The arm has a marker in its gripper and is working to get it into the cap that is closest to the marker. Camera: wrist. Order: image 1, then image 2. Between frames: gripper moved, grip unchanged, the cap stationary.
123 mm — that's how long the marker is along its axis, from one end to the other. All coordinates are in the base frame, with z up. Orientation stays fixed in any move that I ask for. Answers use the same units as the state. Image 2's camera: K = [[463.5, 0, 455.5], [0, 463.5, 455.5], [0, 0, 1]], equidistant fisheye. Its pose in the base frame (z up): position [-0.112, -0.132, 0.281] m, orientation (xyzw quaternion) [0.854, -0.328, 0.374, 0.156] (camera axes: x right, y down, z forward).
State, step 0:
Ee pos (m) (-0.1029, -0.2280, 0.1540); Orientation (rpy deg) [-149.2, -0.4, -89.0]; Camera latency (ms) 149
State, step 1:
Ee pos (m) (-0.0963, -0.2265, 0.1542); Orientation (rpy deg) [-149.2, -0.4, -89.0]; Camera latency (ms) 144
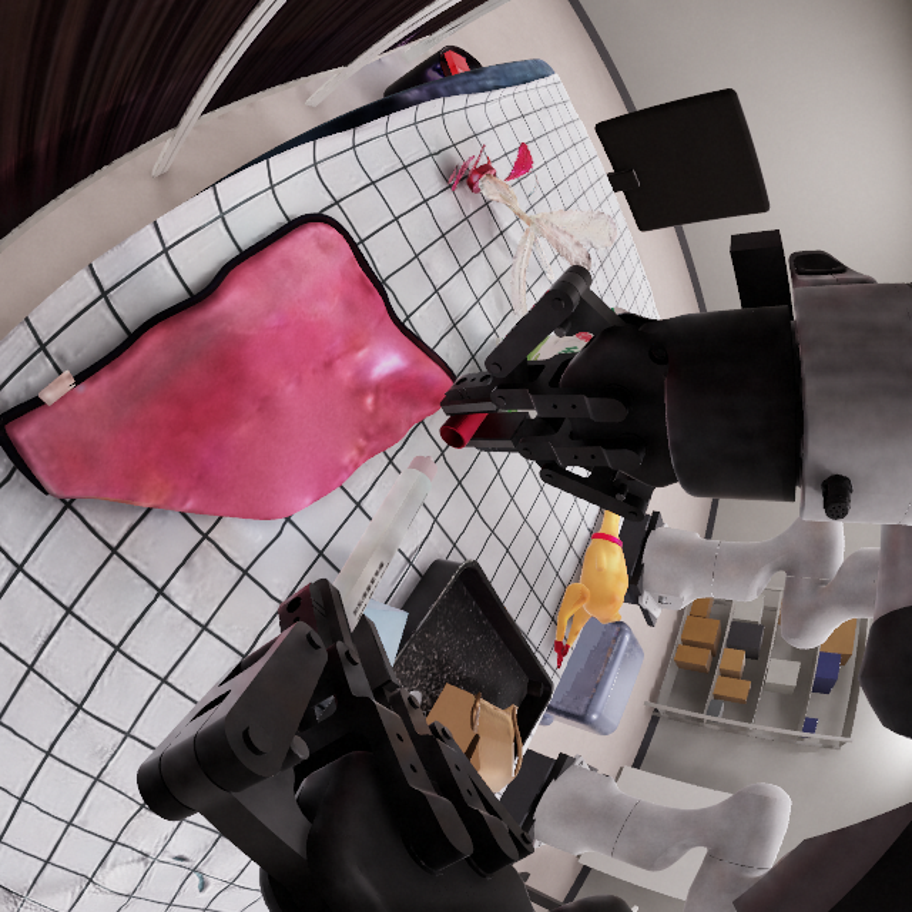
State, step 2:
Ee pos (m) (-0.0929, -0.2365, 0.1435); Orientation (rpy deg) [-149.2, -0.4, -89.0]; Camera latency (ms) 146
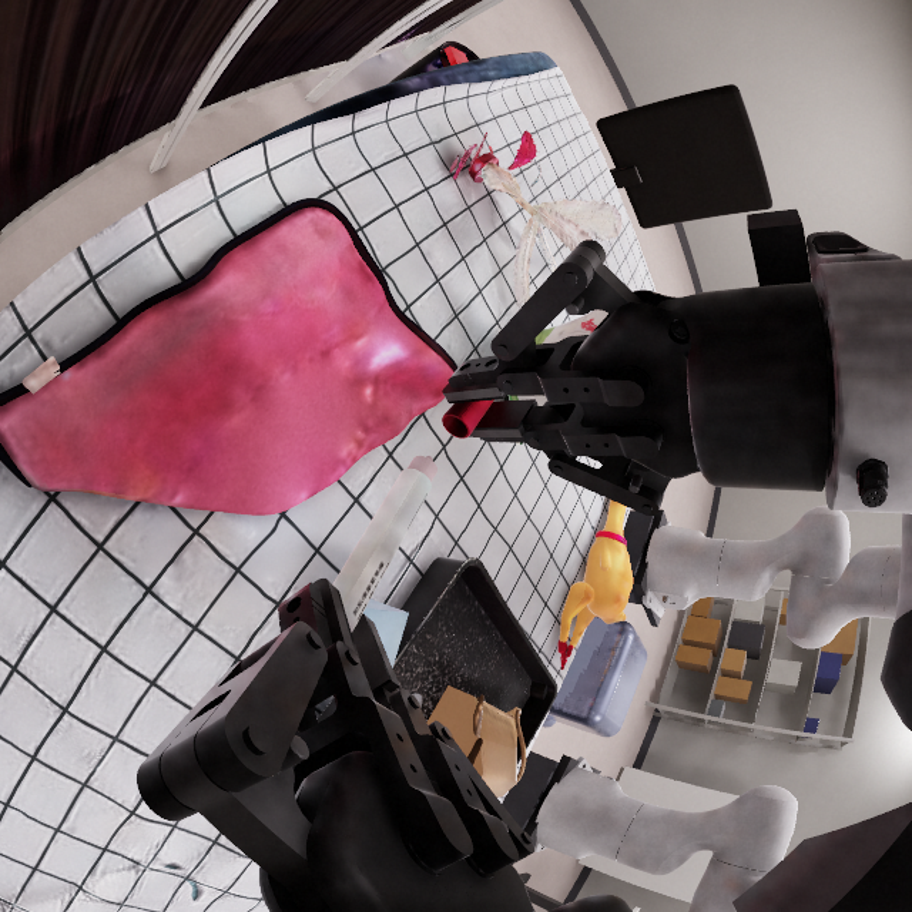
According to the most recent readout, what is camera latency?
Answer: 146 ms
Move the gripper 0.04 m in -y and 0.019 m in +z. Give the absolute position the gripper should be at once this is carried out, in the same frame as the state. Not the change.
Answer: (-0.0929, -0.2765, 0.1625)
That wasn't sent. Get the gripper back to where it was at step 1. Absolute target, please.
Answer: (-0.0963, -0.2265, 0.1542)
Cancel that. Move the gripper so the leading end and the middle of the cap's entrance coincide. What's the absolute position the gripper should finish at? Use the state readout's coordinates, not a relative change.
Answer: (-0.0688, -0.2385, 0.1415)
